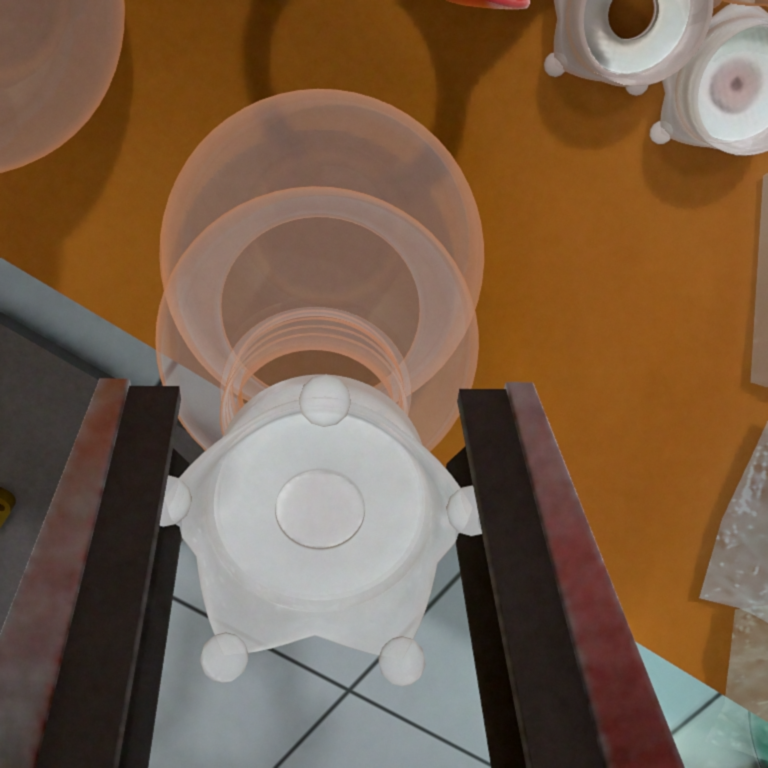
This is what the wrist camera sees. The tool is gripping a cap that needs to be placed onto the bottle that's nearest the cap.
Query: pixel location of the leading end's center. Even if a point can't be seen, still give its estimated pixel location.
(321, 474)

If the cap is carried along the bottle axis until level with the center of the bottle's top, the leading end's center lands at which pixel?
(323, 432)

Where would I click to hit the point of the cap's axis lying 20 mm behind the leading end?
(319, 524)

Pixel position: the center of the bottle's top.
(313, 423)

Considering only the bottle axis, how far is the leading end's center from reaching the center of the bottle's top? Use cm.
1.57 cm

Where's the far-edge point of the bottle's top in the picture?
(310, 501)

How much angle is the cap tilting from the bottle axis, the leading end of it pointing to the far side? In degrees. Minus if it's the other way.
9

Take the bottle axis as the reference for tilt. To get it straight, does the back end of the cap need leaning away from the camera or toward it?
Away from the camera

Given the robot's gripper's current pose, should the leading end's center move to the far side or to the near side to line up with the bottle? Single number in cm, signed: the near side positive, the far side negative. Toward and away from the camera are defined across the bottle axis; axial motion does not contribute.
0.19

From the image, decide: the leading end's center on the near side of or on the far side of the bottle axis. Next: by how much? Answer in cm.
0.19 cm to the far side

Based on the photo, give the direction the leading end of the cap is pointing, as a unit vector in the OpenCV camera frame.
[-0.05, -0.30, 0.95]

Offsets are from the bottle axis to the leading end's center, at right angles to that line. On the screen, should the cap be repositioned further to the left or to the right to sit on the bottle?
It should be repositioned further to the left.

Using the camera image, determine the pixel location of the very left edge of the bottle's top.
(219, 419)

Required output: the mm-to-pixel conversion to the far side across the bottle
4.4

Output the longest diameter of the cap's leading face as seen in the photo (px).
210

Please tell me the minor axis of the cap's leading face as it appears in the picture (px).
193
